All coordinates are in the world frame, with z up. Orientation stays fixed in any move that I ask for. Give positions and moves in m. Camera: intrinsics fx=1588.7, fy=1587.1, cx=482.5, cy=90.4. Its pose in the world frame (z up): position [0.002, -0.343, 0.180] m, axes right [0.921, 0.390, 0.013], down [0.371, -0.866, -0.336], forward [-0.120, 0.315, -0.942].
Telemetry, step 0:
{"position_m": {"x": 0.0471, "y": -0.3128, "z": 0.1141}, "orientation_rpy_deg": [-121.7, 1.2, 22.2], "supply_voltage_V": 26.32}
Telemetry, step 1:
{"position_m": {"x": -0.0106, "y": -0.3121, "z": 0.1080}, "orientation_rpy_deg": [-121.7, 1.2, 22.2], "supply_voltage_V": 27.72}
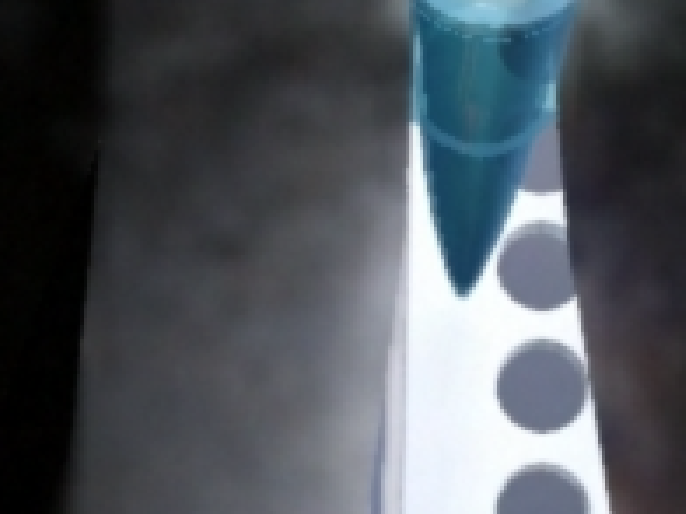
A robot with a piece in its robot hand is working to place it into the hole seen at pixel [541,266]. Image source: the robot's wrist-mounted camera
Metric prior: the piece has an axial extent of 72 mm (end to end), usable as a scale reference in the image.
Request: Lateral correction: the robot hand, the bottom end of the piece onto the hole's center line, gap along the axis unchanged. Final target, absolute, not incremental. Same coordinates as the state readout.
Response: {"x": -0.0054, "y": -0.3068, "z": 0.1080}
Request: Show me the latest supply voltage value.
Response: 27.72 V
